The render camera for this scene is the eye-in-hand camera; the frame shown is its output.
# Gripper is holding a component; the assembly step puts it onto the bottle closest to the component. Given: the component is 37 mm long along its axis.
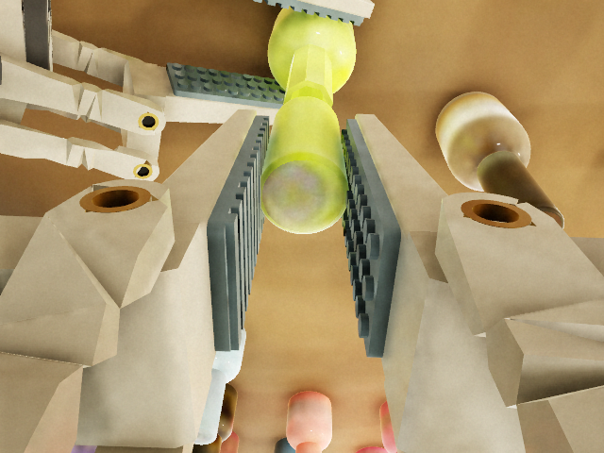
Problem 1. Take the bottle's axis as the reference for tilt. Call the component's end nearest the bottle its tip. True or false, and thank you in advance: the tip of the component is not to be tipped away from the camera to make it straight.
True
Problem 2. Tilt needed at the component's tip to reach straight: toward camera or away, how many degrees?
Toward, 4.1°
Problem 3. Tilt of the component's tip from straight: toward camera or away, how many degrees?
Away, 4.1°
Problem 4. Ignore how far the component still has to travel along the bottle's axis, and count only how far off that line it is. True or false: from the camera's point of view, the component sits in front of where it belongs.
False
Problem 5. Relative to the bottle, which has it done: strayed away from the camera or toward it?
away
